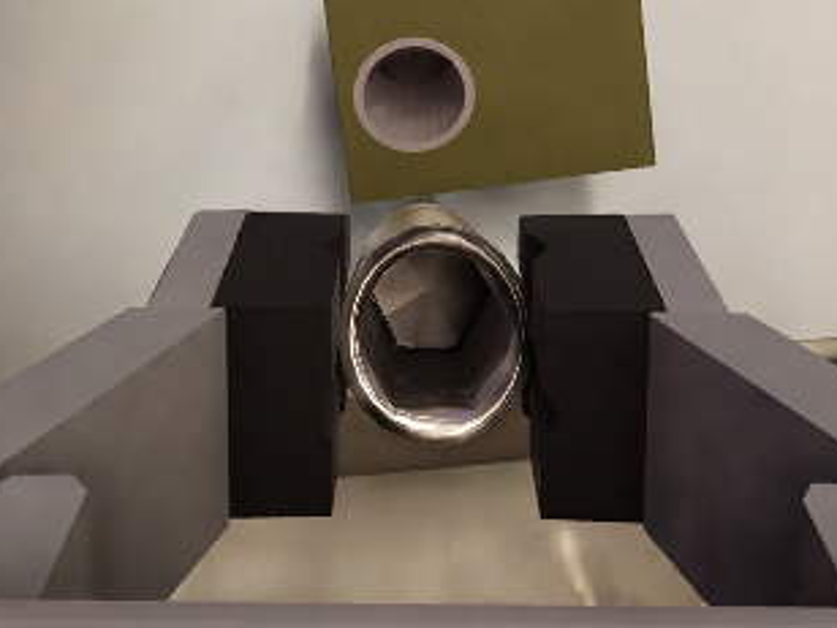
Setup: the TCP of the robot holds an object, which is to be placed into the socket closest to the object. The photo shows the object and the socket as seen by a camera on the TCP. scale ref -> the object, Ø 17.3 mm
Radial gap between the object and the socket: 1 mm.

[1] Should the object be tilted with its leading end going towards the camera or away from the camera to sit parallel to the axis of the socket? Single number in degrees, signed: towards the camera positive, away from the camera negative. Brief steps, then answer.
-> If it were straight, the object would be seen about 33° from end-on
It's seen about 6° from end-on
Its rear end leans 33 - 6 = 27° towards the camera, so its leading end points away from the camera
So: 27
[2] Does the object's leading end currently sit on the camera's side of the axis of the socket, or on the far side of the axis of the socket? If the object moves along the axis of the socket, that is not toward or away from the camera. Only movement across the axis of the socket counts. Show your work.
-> Leading end at (422, 268), socket at (414, 95)
Gap along the axis ≈ 41.4 mm
Pushed straight in, it lands at (416, 134)
Its miss has a component of 39.7 px away from the camera
Scale that way ≈ 5.04 px/mm
Offset = 39.7 / 5.04 = 7.9 mm
So: Far side
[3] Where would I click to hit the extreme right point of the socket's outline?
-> (465, 92)
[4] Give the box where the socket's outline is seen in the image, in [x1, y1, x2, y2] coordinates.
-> [362, 46, 465, 143]
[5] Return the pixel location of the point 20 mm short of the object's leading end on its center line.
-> (426, 287)
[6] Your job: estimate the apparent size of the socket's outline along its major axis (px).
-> 103 px
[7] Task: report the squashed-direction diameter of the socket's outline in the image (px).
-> 96 px
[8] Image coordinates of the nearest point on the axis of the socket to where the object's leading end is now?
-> (420, 216)
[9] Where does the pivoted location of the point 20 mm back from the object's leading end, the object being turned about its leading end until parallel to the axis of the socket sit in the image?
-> (427, 372)
